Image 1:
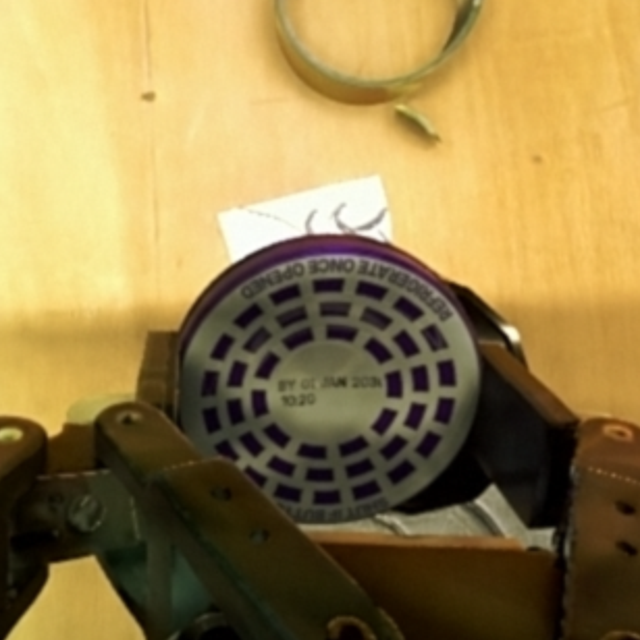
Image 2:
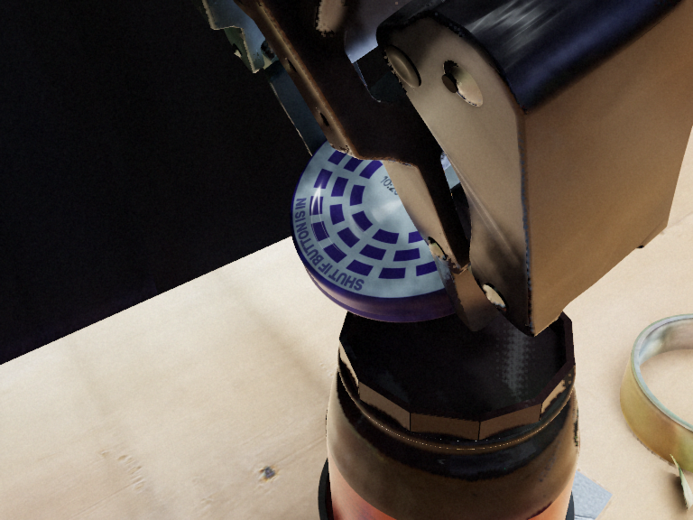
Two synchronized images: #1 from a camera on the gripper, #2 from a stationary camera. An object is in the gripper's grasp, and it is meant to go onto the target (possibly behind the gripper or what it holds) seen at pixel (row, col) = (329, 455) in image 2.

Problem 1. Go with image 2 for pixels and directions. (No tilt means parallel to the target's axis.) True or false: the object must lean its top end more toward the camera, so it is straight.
False
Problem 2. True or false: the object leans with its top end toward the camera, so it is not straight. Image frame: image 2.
True
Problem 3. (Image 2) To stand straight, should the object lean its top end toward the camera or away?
away
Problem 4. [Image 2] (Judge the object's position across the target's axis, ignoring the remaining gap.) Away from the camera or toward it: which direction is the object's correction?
Toward the camera.
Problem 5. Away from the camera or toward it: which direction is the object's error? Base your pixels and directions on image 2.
Away from the camera.
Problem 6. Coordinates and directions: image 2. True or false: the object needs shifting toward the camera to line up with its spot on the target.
True
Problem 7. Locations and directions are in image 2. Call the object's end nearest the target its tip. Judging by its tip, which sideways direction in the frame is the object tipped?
Right
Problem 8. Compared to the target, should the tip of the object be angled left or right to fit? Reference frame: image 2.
Left.
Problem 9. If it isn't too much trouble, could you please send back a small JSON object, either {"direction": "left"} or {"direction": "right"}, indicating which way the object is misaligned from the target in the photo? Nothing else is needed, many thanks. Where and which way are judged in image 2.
{"direction": "left"}
